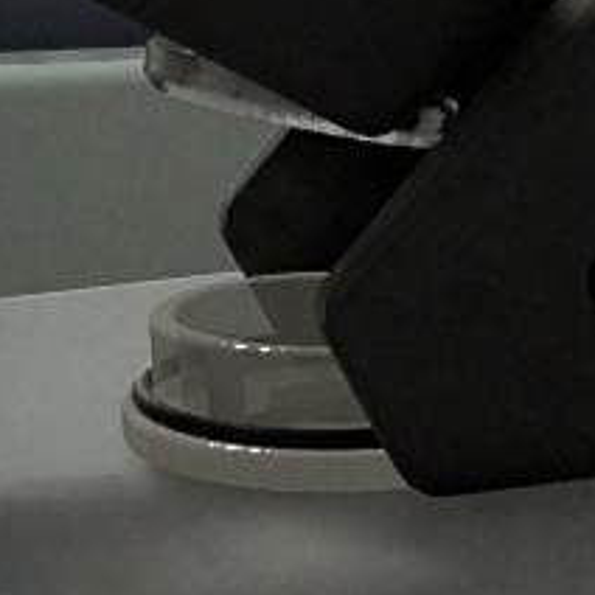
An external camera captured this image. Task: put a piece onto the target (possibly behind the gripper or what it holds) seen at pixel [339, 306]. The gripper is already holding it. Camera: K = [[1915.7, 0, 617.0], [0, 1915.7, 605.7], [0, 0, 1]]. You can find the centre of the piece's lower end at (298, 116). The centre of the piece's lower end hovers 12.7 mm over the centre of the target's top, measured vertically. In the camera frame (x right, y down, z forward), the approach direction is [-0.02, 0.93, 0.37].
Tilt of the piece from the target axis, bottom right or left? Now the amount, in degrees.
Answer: left, 11°
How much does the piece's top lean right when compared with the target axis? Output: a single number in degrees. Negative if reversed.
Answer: 11
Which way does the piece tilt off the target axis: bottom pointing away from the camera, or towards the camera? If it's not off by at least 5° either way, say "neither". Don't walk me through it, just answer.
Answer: neither
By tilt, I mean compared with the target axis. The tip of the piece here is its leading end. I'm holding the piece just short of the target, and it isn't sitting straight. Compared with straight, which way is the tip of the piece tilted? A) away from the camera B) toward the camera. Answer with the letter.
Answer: B
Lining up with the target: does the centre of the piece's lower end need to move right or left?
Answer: right
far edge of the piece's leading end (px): (297, 105)
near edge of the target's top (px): (342, 352)
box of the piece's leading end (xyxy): [141, 82, 449, 150]
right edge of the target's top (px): (526, 304)
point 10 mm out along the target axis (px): (334, 156)
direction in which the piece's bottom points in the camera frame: [-0.21, 0.94, 0.28]
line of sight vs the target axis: 77°
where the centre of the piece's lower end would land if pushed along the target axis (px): (305, 308)
